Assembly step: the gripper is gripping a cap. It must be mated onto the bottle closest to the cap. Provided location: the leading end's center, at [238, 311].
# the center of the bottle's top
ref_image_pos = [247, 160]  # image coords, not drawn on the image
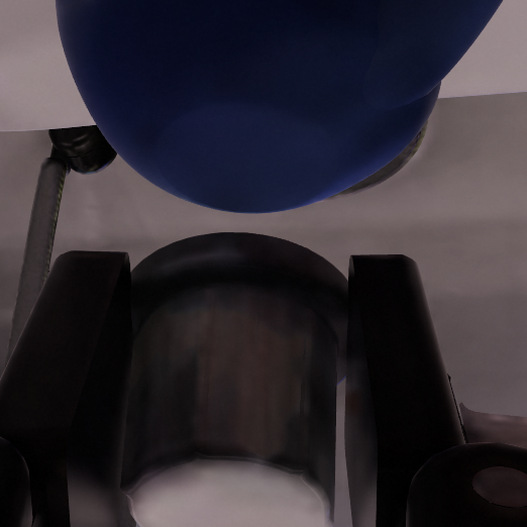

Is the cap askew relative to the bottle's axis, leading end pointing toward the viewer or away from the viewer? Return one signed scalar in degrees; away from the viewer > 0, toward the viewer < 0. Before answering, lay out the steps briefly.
If it were straight, the cap would be seen about 60° from end-on
It's seen about 51° from end-on
Its rear end leans 60 - 51 = 9° toward the viewer, so its leading end points away from the viewer
Answer: 9
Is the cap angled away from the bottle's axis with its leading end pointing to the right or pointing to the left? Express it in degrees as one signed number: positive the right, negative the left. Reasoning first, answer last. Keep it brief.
Leading end at [238, 311]
20 mm back along its center line: [229, 475]
If it were straight, that would be at [226, 490]
The difference has a component of 2.6 px to the right
At about 10.37 px/mm, that's 2.6 / 10.37 = 0.3 mm
Its rear end leans asin(0.3 / 20) = 1° that way, so its leading end points to the left
Answer: -1
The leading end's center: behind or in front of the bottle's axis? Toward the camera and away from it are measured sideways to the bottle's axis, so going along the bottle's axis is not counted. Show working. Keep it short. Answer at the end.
Leading end at [238, 311], bottle at [247, 160]
Gap along the axis ≈ 24.7 mm
Pushed straight on, it lands at [250, 134]
Its miss has a component of 26.5 px toward the viewer
Scale that way ≈ 5.01 px/mm
Offset = 26.5 / 5.01 = 5.3 mm
Answer: in front
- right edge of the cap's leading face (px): [359, 319]
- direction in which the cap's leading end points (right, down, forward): [0.06, -0.68, 0.73]
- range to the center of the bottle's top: 14.5 cm
